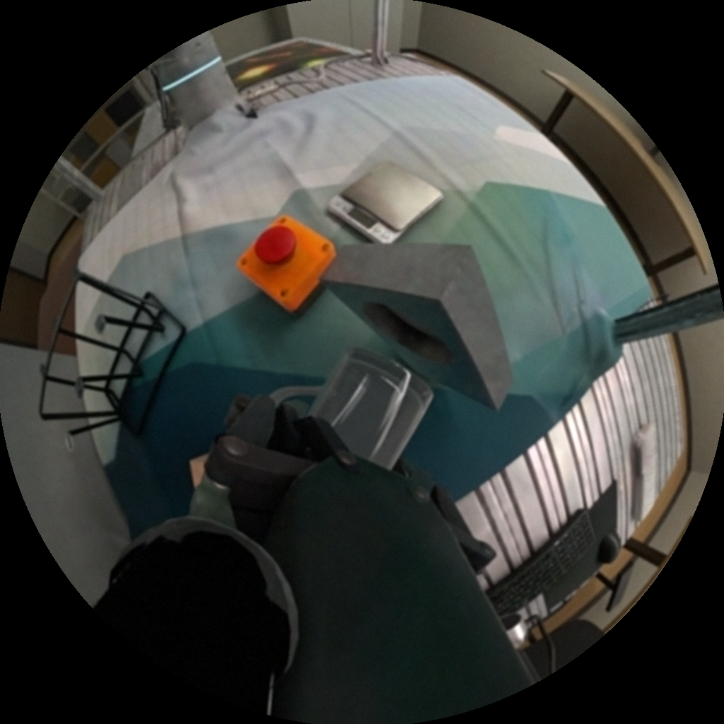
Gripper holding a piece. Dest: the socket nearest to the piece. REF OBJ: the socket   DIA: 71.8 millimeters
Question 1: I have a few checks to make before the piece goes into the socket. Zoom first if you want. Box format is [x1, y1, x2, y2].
[310, 230, 550, 470]
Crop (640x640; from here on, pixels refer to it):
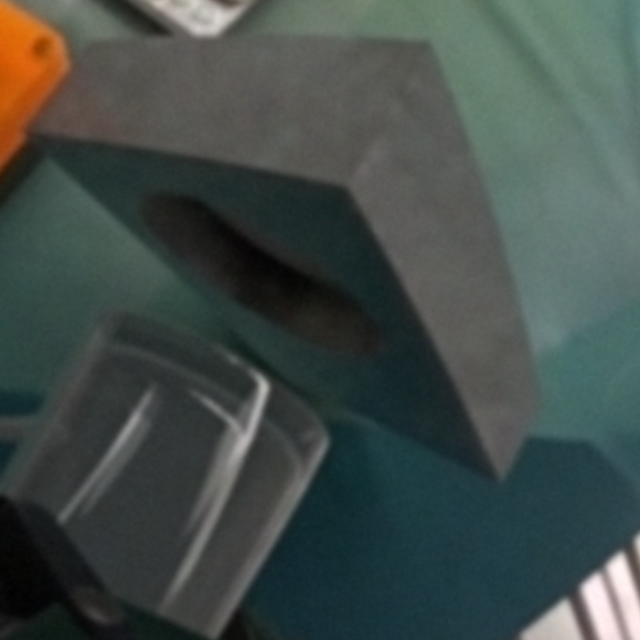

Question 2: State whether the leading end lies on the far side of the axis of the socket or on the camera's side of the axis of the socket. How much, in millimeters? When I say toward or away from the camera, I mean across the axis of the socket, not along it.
Far side, 15.5 mm

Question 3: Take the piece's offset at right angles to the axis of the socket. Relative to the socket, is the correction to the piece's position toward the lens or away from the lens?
Toward the lens

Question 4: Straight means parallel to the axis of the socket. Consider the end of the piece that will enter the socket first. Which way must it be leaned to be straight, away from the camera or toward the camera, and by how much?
Toward the camera, 8°

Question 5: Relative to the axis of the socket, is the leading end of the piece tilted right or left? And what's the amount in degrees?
Left, 3°

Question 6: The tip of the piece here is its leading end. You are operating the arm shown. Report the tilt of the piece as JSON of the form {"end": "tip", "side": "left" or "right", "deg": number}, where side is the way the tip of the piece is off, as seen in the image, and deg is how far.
{"end": "tip", "side": "left", "deg": 3}

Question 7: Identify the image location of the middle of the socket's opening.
(258, 280)

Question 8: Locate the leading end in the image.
(211, 381)

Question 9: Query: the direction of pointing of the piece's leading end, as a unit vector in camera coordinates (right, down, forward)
[0.50, -0.84, 0.21]

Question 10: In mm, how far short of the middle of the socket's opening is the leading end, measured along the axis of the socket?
26.3 mm

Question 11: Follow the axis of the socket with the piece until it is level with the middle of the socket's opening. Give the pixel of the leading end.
(262, 300)

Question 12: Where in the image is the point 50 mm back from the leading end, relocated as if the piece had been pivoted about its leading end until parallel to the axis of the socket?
(109, 537)
